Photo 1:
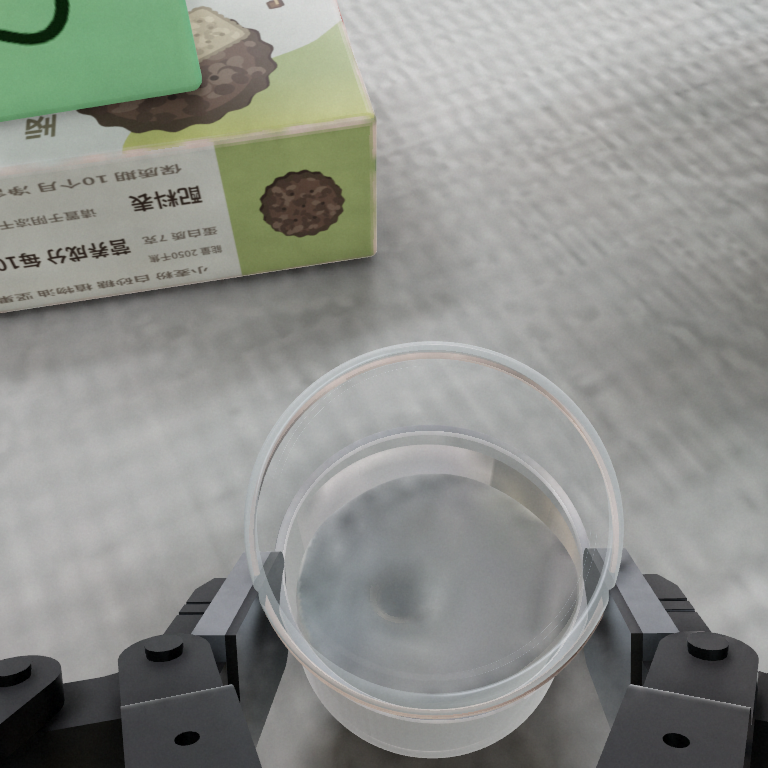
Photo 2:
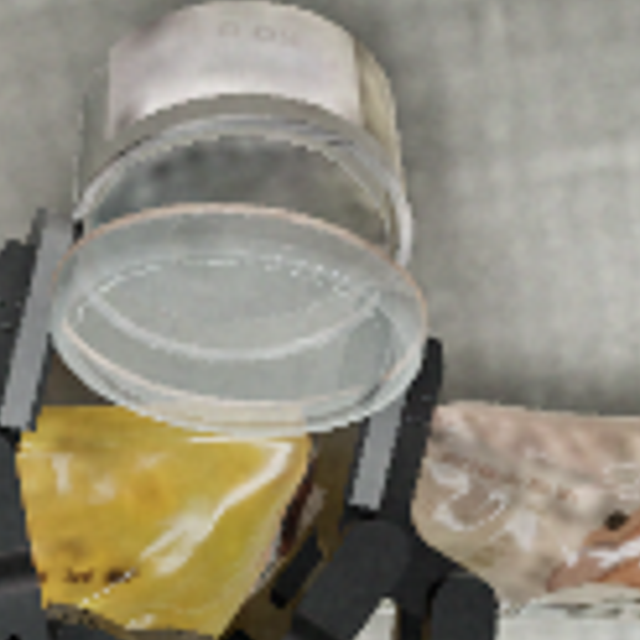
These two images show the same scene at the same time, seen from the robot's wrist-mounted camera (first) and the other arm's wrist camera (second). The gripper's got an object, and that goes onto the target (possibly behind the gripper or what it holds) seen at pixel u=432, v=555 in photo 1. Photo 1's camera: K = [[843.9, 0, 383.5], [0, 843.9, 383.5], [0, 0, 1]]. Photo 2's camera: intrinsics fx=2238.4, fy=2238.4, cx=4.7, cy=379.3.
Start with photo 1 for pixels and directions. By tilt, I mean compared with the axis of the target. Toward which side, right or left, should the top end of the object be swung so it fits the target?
right
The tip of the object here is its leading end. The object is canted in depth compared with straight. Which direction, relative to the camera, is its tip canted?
Away from the camera
